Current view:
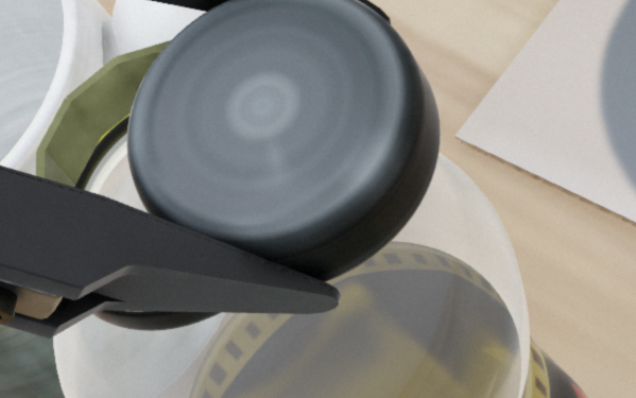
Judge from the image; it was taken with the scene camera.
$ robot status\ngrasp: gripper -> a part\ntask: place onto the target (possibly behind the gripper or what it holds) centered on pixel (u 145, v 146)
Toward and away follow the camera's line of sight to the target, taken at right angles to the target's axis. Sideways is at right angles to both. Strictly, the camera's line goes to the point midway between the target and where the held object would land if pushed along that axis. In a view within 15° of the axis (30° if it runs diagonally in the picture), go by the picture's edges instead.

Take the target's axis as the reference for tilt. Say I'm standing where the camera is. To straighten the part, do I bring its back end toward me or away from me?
Away
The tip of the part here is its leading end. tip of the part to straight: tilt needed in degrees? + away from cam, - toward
-7°
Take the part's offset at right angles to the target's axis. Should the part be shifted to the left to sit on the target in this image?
Yes
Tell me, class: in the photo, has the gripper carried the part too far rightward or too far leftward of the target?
It has carried it too far rightward.
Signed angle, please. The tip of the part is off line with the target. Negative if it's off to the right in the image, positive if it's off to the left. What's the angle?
2°
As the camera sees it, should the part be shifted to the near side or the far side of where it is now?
the far side
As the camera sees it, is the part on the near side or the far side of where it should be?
the near side
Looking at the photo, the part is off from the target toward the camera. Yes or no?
Yes
